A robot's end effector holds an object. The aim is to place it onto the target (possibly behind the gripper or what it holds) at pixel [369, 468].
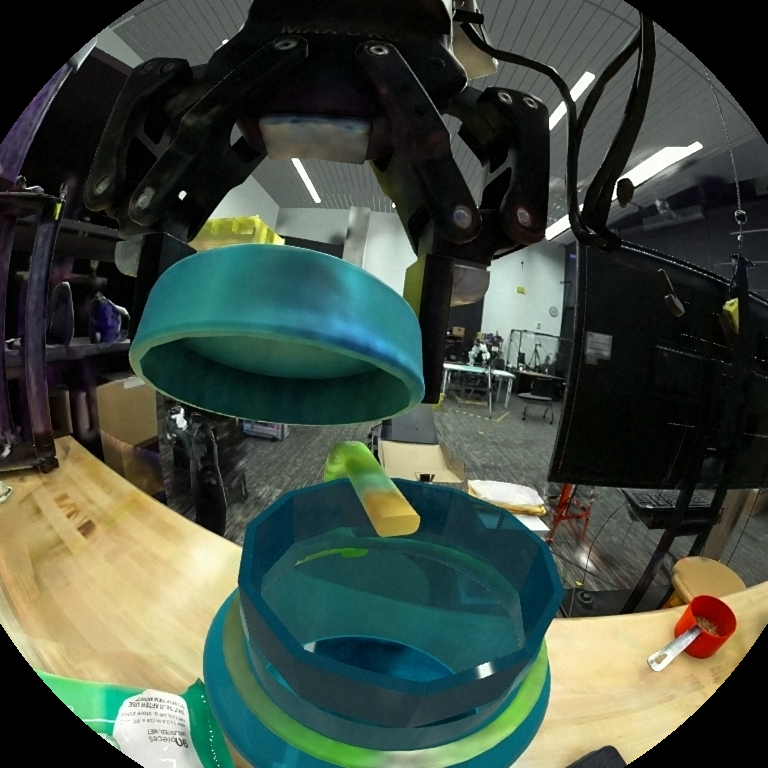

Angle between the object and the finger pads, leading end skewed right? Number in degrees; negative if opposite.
0
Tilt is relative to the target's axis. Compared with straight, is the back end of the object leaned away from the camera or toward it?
Away from the camera
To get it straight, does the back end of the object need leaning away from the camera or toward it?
Toward the camera
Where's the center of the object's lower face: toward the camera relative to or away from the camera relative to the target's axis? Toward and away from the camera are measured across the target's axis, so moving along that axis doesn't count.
toward
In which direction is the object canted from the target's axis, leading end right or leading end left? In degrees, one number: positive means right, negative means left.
1
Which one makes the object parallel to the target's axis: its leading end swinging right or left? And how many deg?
left, 1°
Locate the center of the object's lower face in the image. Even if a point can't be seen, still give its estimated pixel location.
(273, 399)
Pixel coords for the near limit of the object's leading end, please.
(236, 330)
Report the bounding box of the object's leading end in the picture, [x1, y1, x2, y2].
[127, 330, 425, 426]
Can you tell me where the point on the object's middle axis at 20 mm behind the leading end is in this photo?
(283, 323)
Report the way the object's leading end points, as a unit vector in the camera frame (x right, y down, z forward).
[-0.01, 0.95, -0.31]
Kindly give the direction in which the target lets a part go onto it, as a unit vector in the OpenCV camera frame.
[-0.12, 0.98, 0.15]
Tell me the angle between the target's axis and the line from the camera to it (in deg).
66°
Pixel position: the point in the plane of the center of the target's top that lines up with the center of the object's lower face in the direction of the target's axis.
(272, 463)
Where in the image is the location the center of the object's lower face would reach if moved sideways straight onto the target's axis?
(376, 406)
